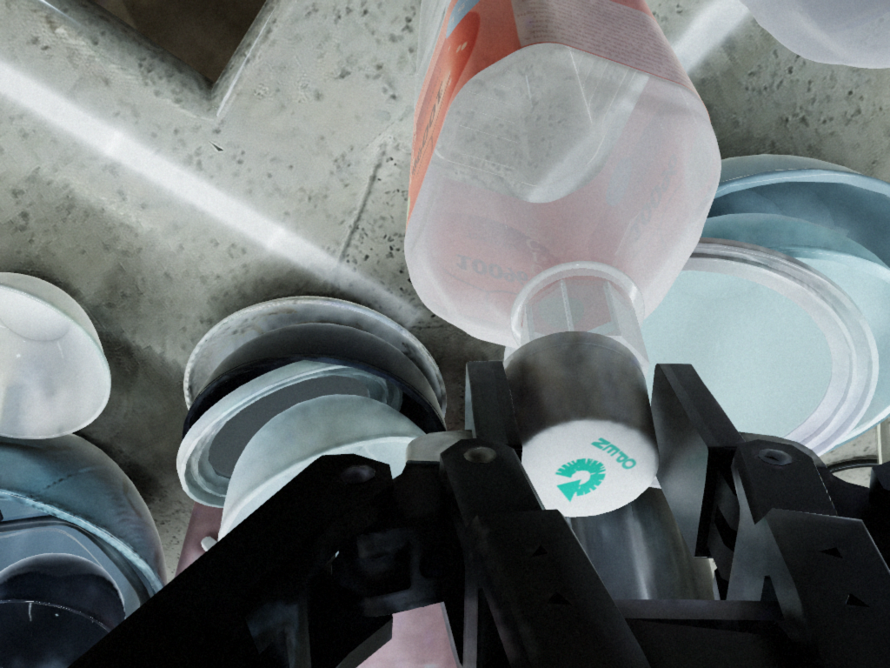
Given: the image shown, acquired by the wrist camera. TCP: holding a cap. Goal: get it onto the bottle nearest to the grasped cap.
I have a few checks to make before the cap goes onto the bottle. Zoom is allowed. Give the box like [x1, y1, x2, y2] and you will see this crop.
[420, 230, 720, 530]
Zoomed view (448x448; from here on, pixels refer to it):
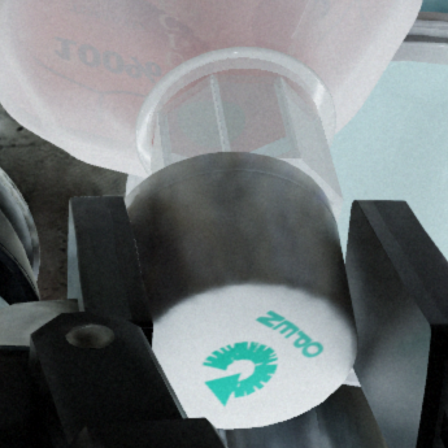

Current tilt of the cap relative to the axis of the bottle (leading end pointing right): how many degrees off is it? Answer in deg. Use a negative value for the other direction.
0

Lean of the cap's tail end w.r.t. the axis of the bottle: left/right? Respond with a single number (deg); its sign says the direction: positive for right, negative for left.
0

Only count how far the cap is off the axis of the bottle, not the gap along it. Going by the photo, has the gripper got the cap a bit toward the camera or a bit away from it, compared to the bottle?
A bit toward the camera, 4 mm.

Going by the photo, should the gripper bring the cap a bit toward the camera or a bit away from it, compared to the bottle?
A bit away from the camera, 4 mm.

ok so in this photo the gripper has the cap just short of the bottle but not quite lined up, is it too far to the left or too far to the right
too far to the left

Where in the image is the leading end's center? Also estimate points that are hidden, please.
(220, 237)

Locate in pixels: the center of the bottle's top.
(250, 224)

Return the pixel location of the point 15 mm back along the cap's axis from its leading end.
(232, 314)

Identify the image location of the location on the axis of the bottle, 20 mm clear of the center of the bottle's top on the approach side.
(269, 324)

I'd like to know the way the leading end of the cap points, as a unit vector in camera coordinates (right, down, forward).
[0.00, -0.64, 0.77]

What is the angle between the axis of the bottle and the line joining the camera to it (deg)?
44

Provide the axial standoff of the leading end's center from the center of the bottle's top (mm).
6

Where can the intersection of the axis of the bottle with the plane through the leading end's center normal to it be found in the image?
(255, 250)

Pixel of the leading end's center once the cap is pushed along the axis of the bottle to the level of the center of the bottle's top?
(215, 211)
